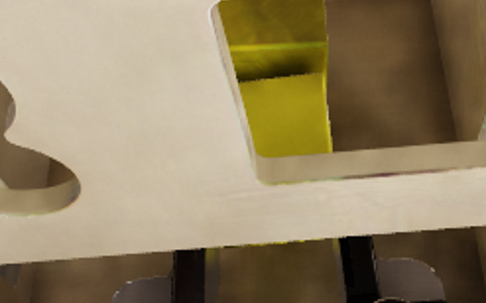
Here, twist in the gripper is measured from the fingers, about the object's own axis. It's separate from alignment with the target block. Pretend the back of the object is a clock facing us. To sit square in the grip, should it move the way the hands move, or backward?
It should move the way the hands move, 6°.

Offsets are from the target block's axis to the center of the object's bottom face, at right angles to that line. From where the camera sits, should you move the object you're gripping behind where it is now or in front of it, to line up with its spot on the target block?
In front

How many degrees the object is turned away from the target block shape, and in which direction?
6° counterclockwise

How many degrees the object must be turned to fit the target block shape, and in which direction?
6° clockwise

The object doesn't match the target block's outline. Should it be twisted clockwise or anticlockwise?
clockwise
